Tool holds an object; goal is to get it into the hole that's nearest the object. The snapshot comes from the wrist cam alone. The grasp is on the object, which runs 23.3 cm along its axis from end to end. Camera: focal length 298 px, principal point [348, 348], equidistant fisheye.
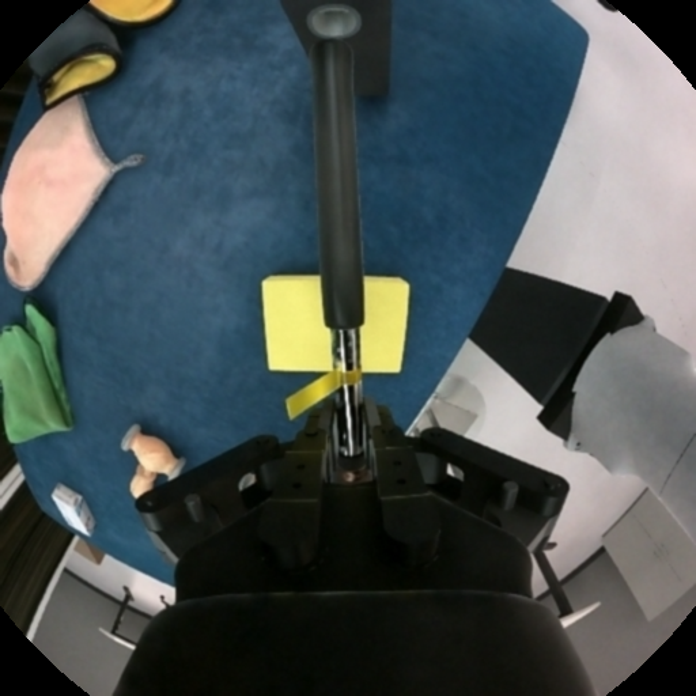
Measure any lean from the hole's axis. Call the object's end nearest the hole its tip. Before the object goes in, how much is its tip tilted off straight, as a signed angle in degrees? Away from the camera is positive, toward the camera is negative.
+3.3°
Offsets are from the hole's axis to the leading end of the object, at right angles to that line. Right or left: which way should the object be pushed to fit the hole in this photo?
It should be pushed to the right.
